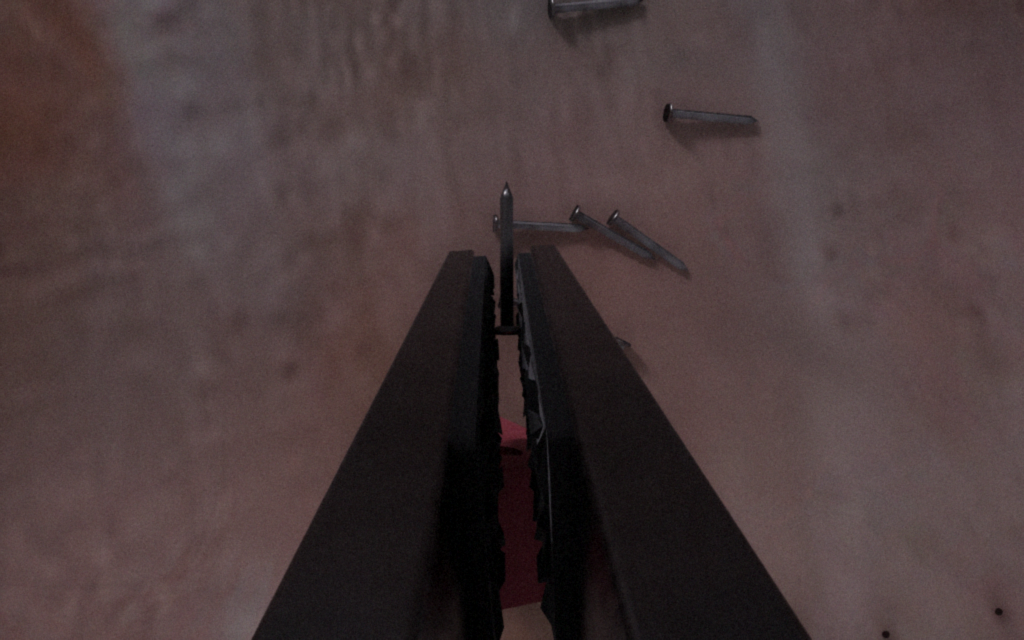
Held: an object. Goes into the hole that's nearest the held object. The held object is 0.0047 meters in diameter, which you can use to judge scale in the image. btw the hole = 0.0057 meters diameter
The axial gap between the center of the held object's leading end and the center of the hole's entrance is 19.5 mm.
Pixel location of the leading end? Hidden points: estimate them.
[507, 333]

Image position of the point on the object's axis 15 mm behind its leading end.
[506, 239]

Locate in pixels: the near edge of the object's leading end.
[506, 335]

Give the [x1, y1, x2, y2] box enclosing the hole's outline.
[489, 446, 523, 455]

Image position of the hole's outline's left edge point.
[489, 448]

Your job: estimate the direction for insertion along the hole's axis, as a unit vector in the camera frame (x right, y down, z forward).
[-0.14, 0.99, 0.00]

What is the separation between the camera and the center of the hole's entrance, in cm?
9.2 cm

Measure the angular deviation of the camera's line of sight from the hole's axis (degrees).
76 degrees

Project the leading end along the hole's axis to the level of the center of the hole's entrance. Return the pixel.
[490, 453]

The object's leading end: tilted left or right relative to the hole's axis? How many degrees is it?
Right, 8 degrees

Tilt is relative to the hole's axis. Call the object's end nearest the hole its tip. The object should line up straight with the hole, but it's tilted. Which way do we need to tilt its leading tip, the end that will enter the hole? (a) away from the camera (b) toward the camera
b

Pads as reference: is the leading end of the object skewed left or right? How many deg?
Left, 4 degrees

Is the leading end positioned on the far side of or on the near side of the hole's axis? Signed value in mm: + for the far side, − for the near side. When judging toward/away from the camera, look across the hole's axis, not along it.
-3.1
